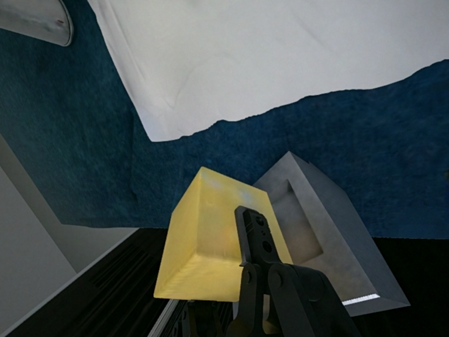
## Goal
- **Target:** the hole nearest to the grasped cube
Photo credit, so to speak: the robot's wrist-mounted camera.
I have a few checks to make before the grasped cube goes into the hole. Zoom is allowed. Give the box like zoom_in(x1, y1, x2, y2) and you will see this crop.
zoom_in(140, 107, 370, 337)
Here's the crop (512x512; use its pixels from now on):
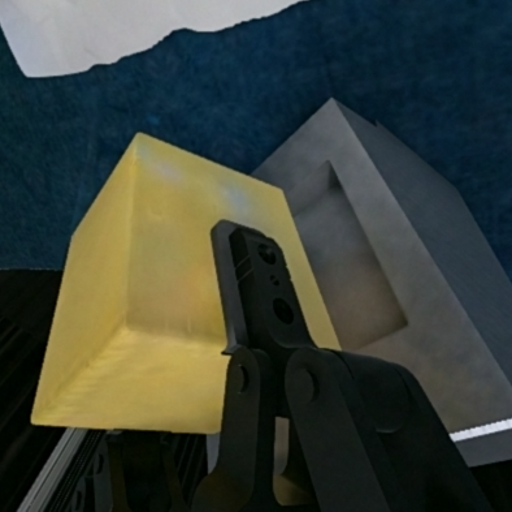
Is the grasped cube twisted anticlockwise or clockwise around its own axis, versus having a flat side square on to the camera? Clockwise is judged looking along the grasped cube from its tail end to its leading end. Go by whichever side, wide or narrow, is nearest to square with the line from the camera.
anticlockwise
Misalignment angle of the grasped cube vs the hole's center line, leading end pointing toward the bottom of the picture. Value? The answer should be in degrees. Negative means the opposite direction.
-4
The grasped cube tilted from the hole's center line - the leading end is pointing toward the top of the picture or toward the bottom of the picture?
up
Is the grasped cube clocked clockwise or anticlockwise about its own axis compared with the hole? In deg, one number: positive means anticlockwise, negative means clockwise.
2
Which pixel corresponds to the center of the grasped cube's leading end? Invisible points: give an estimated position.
[251, 304]
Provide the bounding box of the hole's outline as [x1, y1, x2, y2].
[229, 158, 411, 398]
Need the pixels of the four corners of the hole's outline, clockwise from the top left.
[229, 240], [329, 158], [411, 327], [249, 398]
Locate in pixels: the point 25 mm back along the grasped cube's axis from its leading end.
[200, 291]
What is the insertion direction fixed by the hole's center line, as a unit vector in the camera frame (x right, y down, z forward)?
[0.83, 0.42, 0.35]
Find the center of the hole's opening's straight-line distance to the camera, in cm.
17.3 cm
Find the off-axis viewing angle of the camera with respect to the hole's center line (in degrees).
47
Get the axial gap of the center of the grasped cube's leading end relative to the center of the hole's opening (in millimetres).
15.8
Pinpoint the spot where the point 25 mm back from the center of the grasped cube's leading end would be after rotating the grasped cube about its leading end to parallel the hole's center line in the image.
[201, 287]
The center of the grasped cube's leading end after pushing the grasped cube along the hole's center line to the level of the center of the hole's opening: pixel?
[280, 313]
